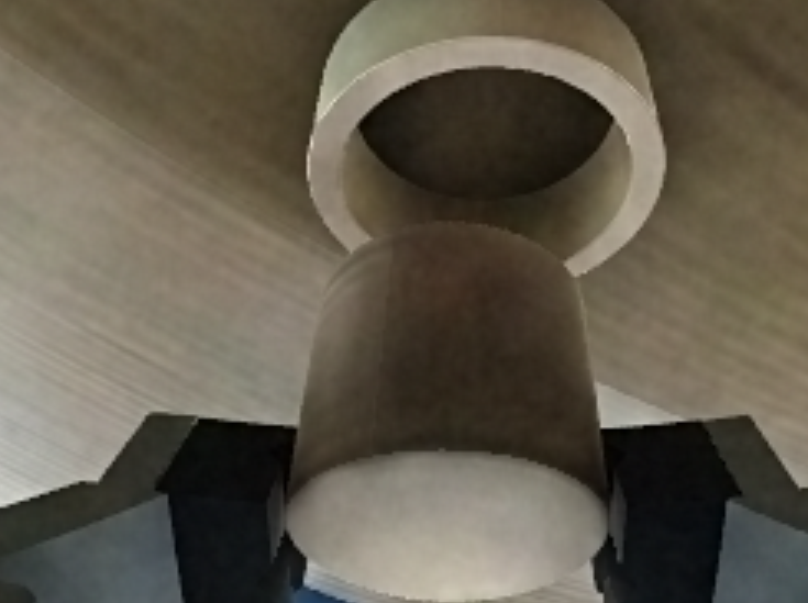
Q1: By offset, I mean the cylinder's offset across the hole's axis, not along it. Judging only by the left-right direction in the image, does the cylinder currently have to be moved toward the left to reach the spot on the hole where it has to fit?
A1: No
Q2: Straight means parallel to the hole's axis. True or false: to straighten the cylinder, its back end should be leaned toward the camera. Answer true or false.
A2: false
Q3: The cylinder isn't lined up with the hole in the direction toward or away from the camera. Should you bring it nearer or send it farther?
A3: Nearer
